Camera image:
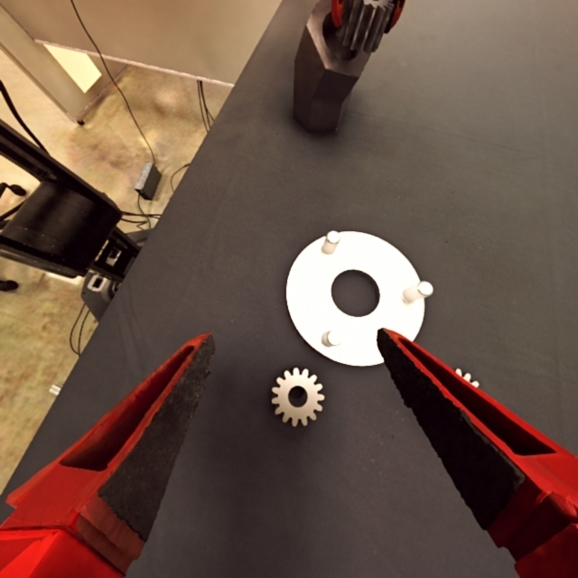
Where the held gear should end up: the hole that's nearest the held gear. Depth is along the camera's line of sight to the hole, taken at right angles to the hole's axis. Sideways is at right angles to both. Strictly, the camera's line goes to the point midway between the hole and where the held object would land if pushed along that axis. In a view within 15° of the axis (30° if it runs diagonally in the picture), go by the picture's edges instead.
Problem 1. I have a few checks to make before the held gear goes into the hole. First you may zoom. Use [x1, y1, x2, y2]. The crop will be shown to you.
[250, 0, 410, 160]
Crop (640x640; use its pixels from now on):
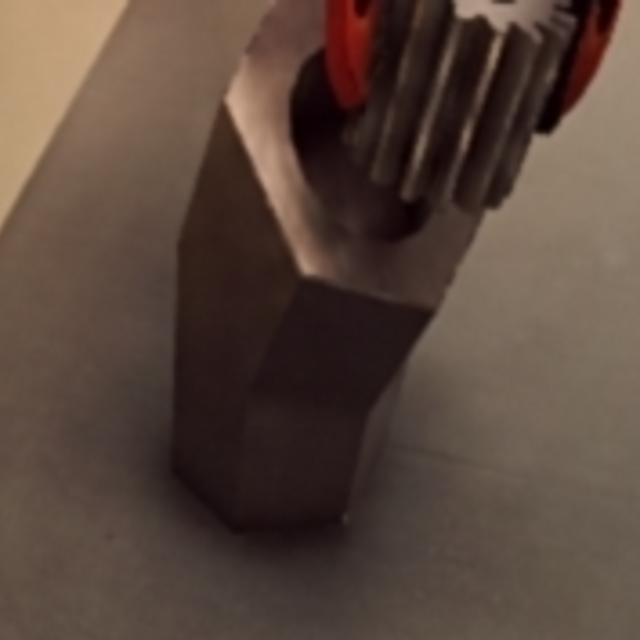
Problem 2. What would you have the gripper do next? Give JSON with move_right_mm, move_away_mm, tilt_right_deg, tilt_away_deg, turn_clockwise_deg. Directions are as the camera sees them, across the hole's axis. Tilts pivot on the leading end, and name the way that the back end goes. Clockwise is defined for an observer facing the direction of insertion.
{"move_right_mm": -14.4, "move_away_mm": 8.4, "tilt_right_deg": 16, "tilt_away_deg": -19, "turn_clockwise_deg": 0}
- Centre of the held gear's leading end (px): (426, 164)
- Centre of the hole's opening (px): (368, 143)
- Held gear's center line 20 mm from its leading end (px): (470, 26)
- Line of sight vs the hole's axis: 54°
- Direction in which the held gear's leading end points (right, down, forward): [-0.15, 0.33, 0.93]
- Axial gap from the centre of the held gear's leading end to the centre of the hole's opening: 11.8 mm
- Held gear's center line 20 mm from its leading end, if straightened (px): (483, 61)
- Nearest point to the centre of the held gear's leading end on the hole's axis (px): (395, 86)
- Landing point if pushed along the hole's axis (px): (398, 216)
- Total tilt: 25°
